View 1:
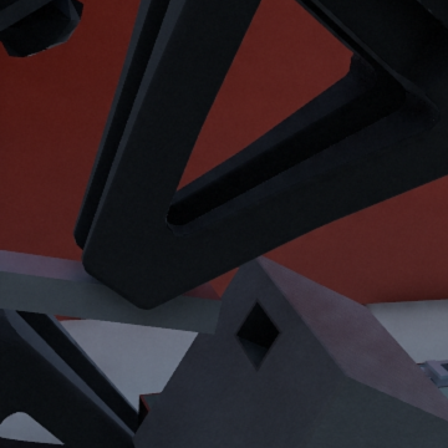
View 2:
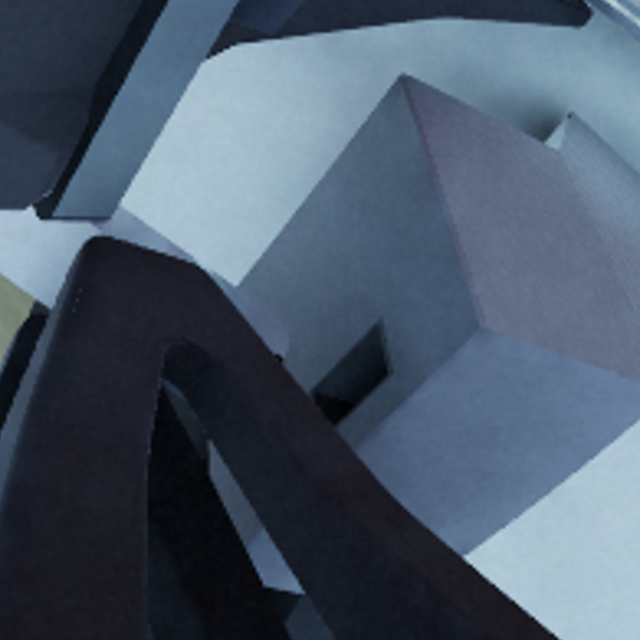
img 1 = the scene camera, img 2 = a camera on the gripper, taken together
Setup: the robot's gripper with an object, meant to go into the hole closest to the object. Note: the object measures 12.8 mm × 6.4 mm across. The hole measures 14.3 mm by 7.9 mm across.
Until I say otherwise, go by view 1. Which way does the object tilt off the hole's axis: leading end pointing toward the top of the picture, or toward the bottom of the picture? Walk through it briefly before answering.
Leading end at (210, 306)
30 mm back along its center line: (40, 283)
If it were straight, that would be at (61, 239)
The difference has a component of 49.8 px toward the bottom of the picture
At about 5.91 px/mm, that's 49.8 / 5.91 = 8.4 mm
Its tail end leans asin(8.4 / 30) = 16° that way, so its leading end points toward the top of the picture
Answer: Up
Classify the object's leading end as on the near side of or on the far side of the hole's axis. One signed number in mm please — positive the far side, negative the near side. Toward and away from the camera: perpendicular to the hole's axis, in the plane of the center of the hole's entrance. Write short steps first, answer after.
View 1: leading end at (210, 306), hole at (257, 333)
View 2: leading end at (255, 375), hole at (348, 383)
Let g be the gap along the axis, d the offset away from view 1's camera, and s the offset downward in view 1
s ≈ -1.1 mm
In view 1 it looks 9.8 mm out along the axis: 0.89 g + 0.45 d = 9.8
In view 2 it looks 2.4 mm across the axis (down is positive): -0.87 d - 0.49 s = 2.4
Solving: g = 12.1 mm, d = -2.1 mm
Answer: -2.1
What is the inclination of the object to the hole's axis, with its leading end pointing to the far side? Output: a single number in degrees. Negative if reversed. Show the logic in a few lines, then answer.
If it were straight, the object would be seen about 65° from end-on
It's seen about 75° from end-on
Its tail end leans 75 - 65 = 10° to the far side, so its leading end points to the near side
Answer: -10
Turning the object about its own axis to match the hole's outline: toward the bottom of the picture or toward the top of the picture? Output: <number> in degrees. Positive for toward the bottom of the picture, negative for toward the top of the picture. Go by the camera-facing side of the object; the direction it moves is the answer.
+4
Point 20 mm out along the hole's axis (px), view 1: (166, 293)
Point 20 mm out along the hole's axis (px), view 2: (202, 335)
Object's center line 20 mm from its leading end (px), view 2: (113, 277)
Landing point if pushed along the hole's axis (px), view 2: (341, 402)
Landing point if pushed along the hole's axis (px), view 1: (264, 330)
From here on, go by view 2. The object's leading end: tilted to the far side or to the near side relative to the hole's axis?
Near side
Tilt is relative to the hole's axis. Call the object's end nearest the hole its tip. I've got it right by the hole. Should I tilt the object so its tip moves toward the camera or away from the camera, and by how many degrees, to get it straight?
Tip away from the camera, 10°
